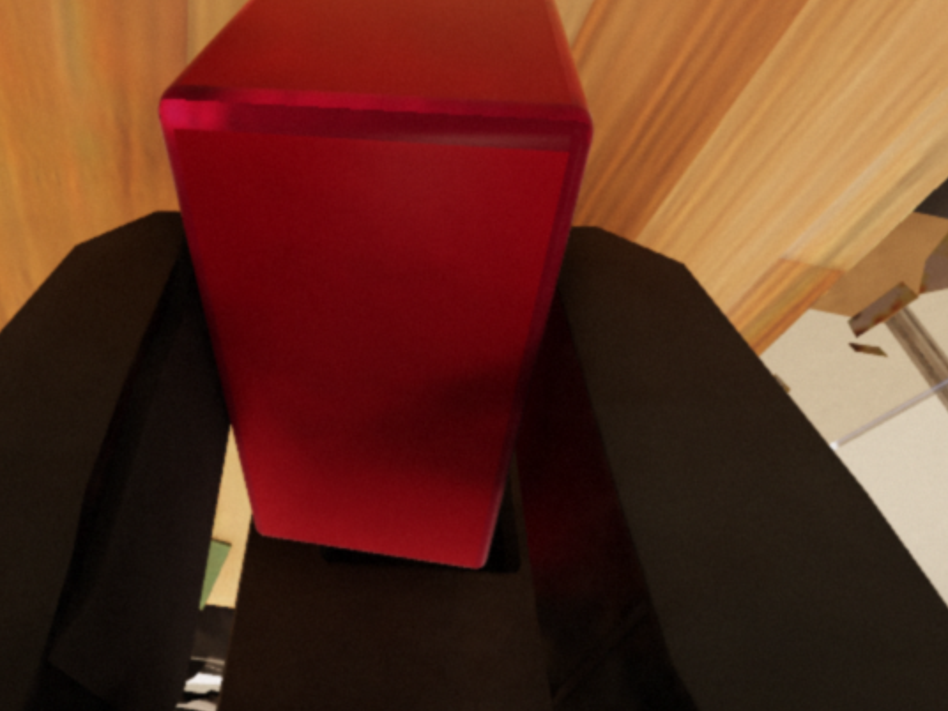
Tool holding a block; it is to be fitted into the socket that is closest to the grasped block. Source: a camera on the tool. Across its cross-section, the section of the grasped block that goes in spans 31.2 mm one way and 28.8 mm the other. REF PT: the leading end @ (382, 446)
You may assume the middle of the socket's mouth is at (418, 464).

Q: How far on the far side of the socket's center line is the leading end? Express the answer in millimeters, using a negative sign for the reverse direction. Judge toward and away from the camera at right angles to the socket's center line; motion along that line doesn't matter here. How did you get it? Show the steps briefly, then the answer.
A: Leading end at (382, 446), socket at (418, 464)
Gap along the axis ≈ 16.1 mm
Pushed straight in, it lands at (381, 496)
Its miss has a component of 36.0 px to the near side
Scale that way ≈ 5.9 px/mm
Offset = 36.0 / 5.9 = 6.1 mm
Final answer: -6.1

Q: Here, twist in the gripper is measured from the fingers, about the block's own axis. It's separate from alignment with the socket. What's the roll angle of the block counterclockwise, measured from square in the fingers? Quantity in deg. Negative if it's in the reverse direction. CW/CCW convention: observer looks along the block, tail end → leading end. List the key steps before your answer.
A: Across its leading end, its midline runs from (283, 433) to (484, 460)
Square in the fingers, that would run from (281, 443) to (484, 450)
So it's rolled about 6° clockwise
Final answer: -6

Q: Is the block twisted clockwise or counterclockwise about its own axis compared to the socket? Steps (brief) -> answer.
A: Across its leading end, its midline runs from (283, 433) to (484, 460)
Matched to the socket, that would run from (282, 442) to (484, 451)
So it's rolled about 5° clockwise
Final answer: Clockwise

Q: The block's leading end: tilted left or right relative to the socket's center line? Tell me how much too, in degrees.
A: 0°

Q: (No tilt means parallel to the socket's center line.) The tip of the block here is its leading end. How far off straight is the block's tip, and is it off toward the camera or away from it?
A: 5°, toward the camera

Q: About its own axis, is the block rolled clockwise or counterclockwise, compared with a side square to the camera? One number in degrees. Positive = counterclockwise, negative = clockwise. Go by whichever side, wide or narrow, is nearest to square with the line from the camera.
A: -6
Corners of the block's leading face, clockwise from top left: (306, 353), (484, 373), (485, 575), (254, 539)
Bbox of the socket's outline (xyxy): [319, 378, 522, 574]
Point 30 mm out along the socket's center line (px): (428, 356)
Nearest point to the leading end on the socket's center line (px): (423, 412)
